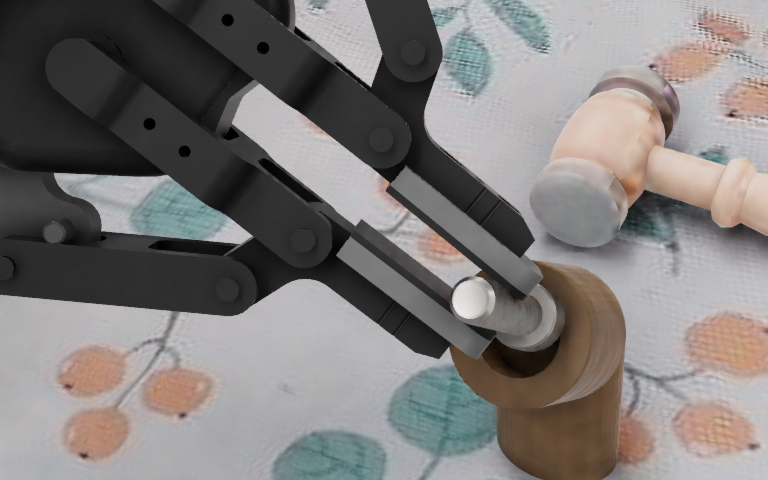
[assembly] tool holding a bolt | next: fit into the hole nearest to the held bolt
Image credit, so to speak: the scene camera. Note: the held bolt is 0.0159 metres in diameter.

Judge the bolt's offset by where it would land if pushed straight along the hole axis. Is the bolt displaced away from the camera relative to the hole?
No
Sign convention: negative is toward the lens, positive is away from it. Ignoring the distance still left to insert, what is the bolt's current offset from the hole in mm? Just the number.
-4.4
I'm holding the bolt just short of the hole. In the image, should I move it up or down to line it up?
down
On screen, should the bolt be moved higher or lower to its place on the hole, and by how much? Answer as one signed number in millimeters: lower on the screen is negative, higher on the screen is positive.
-3.8 mm
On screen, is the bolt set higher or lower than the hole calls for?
higher
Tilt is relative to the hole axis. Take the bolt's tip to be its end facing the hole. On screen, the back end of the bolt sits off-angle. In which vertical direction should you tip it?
Down
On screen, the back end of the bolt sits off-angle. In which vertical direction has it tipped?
Up
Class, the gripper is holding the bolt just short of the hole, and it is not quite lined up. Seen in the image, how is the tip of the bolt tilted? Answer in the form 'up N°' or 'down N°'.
down 4°
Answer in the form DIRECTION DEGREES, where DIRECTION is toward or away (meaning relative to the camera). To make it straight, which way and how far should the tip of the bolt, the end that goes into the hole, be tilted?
toward 3
